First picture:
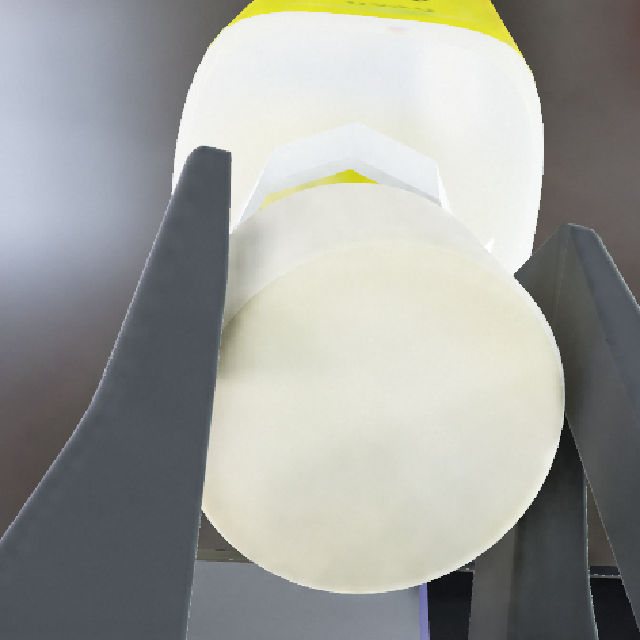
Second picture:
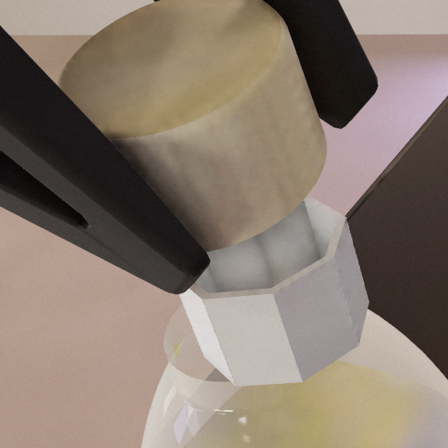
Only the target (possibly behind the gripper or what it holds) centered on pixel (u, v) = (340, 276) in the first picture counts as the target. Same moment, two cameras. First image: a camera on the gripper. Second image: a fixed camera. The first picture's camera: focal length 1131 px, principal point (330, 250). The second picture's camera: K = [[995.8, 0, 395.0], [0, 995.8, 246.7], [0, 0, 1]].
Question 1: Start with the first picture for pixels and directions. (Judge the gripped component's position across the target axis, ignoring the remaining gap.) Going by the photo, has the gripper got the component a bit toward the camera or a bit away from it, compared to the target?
A bit away from the camera, 1.8 mm.
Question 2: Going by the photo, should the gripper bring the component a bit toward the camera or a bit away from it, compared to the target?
A bit toward the camera, 1.8 mm.
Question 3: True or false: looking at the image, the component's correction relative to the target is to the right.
False
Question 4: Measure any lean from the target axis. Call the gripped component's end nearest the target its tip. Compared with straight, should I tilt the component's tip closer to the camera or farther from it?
Closer to the camera.
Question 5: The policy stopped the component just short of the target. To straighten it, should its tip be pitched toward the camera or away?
Its tip should be pitched toward the camera.
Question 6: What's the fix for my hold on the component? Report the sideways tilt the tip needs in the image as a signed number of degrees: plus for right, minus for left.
10°
